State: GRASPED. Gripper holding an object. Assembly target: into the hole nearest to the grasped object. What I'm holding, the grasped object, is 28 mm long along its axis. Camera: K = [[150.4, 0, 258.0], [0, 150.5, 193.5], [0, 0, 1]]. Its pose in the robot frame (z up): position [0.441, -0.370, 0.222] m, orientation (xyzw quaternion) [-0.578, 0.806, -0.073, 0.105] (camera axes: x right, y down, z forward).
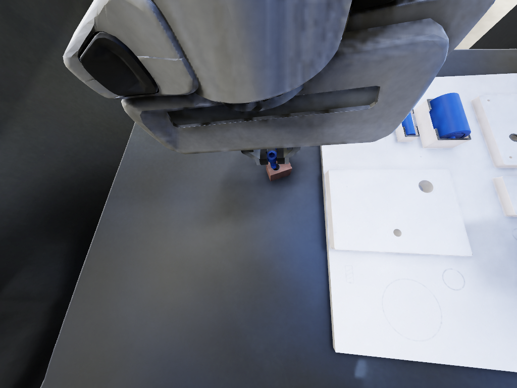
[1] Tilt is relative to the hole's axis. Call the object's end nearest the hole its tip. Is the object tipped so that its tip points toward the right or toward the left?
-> Its tip points toward the right.
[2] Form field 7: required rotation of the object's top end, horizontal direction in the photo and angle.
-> Right, 5.0°
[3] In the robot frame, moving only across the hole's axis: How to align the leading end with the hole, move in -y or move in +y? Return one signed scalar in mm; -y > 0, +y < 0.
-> 3
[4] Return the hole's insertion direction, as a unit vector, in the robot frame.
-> [0.00, 0.00, -1.00]
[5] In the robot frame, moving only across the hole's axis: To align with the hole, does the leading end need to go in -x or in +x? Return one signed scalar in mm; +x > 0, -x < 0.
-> -1
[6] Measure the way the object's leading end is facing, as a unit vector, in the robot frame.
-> [-0.10, -0.05, -0.99]
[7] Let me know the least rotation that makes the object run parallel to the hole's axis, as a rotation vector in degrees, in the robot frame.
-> [3, -6, 0]
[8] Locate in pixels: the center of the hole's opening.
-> [275, 167]
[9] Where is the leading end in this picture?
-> [273, 166]
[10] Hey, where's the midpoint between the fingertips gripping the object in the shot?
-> [273, 160]
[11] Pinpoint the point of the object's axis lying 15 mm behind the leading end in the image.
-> [273, 160]
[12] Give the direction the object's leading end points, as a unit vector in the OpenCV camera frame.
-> [0.17, 0.31, 0.93]
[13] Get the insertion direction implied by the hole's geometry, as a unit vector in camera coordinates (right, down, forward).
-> [0.08, 0.24, 0.97]
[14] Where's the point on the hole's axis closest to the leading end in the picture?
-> [276, 166]
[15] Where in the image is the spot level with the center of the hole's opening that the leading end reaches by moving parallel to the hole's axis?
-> [273, 166]
